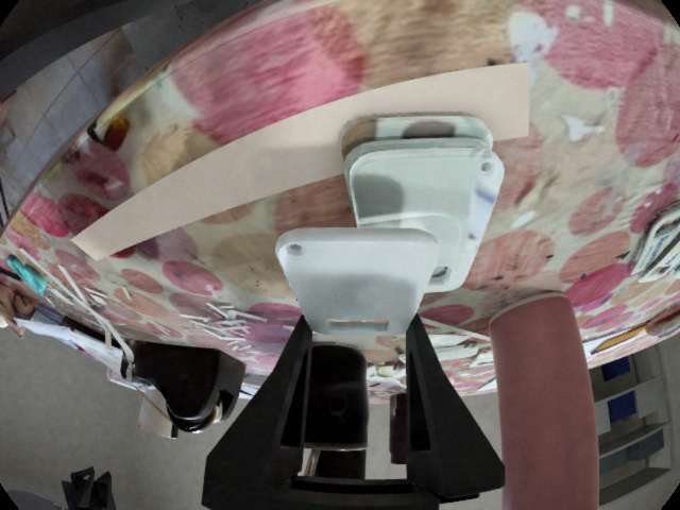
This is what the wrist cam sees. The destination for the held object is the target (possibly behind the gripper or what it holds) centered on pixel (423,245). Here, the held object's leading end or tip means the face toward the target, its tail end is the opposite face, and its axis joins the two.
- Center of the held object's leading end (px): (358, 292)

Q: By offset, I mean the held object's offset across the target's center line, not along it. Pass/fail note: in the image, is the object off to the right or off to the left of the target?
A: Off to the left

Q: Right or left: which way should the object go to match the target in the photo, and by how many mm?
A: Right, 25.6 mm
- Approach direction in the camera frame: [0.04, -0.82, 0.58]

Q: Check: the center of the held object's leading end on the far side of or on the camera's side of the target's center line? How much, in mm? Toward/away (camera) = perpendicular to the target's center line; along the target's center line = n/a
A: 3.0 mm to the far side

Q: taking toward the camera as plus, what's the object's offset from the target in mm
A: -3.0 mm
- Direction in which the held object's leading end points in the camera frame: [0.05, -0.82, 0.57]
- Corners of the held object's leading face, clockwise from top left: (270, 226), (444, 226), (406, 327), (312, 326)

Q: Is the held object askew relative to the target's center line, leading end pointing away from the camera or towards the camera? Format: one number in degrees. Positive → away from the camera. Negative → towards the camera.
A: 0

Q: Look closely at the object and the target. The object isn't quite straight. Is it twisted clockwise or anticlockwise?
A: clockwise

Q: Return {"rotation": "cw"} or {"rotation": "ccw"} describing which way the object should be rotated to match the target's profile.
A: {"rotation": "ccw"}
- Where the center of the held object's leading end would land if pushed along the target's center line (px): (358, 254)
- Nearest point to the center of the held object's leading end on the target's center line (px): (429, 283)
